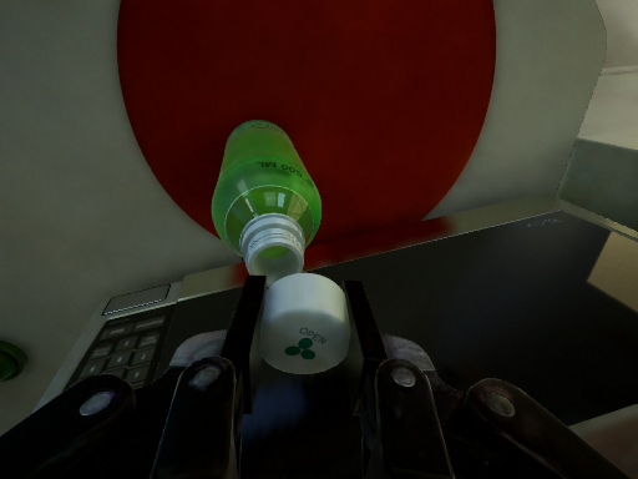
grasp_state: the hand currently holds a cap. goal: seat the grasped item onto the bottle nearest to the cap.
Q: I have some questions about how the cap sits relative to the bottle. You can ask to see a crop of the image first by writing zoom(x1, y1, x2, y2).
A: zoom(210, 180, 400, 370)
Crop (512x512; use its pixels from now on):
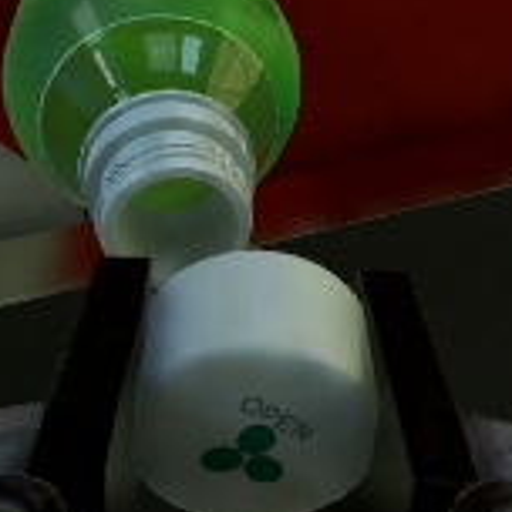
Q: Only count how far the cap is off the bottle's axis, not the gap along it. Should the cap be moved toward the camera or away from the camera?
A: away from the camera
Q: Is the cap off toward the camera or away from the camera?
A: toward the camera
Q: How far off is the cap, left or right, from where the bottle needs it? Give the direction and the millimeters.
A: 8.1 mm right
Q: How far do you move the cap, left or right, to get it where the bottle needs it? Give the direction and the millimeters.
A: 8.1 mm left
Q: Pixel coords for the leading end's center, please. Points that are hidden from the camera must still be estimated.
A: [254, 337]
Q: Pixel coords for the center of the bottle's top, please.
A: [177, 231]
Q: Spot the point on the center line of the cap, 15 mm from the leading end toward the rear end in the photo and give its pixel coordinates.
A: [253, 427]
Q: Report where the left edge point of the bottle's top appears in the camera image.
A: [101, 246]
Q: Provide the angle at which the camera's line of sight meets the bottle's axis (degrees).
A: 35 deg
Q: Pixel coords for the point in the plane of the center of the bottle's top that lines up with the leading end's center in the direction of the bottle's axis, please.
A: [222, 206]
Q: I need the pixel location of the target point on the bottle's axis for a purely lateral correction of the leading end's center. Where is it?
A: [197, 369]
